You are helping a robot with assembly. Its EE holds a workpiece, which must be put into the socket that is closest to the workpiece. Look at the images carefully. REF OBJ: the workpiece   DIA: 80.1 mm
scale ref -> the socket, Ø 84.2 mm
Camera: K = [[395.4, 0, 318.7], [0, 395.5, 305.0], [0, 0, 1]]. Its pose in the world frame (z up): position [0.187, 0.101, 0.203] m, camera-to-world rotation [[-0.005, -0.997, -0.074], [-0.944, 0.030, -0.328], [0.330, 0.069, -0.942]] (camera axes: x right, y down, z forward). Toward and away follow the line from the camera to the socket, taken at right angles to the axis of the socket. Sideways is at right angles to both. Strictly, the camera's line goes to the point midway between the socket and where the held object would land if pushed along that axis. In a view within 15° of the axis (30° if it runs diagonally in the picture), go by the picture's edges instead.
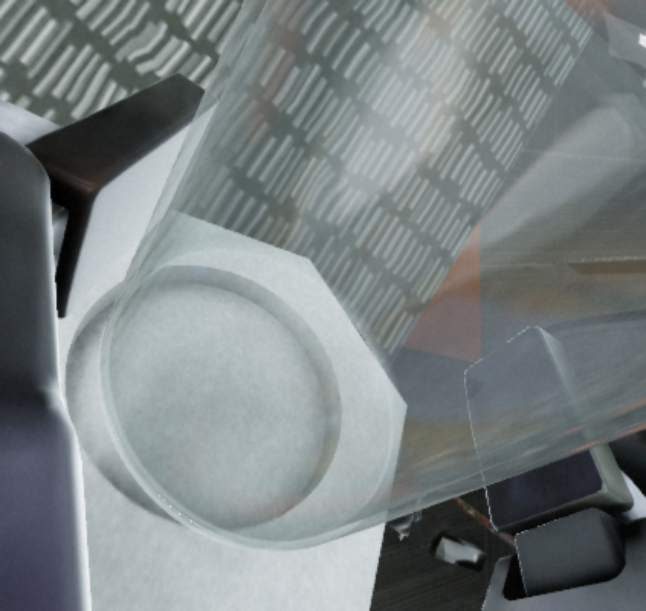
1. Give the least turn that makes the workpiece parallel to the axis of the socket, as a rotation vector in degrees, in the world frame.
[1, 1, 0]
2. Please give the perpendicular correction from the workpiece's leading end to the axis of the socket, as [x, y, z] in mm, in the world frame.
[8.5, 1.8, -6.3]
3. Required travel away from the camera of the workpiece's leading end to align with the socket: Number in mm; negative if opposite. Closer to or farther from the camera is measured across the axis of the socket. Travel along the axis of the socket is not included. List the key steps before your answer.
Leading end at (272,371), socket at (228,373)
Gap along the axis ≈ 22.2 mm
Pushed straight in, it lands at (237,406)
Its miss has a component of 17.9 px toward the camera
Scale that way ≈ 2.89 px/mm
Offset = 17.9 / 2.89 = 6.2 mm
Final answer: 6.2
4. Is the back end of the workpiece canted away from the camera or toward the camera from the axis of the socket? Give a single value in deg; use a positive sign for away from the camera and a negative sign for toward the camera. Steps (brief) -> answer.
If it were straight, the workpiece would be seen about 40° from end-on
It's seen about 39° from end-on
Its back end leans 40 - 39 = 1° toward the camera, so its leading end points away from the camera
Final answer: -1
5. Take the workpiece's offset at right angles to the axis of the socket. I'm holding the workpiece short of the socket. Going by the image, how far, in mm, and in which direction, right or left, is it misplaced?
8.7 mm, right
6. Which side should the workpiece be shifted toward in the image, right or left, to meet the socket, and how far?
Left, 8.7 mm
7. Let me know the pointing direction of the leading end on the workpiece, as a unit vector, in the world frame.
[-0.59, 0.31, -0.74]
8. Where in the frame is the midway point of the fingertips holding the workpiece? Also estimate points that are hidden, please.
(368,239)
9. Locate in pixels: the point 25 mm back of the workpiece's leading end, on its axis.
(325,320)
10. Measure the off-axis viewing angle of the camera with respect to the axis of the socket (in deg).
36
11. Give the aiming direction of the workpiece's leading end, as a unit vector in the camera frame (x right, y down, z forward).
[-0.54, 0.55, 0.64]
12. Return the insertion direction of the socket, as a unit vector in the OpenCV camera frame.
[-0.54, 0.57, 0.63]
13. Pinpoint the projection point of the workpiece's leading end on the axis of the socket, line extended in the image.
(260,335)
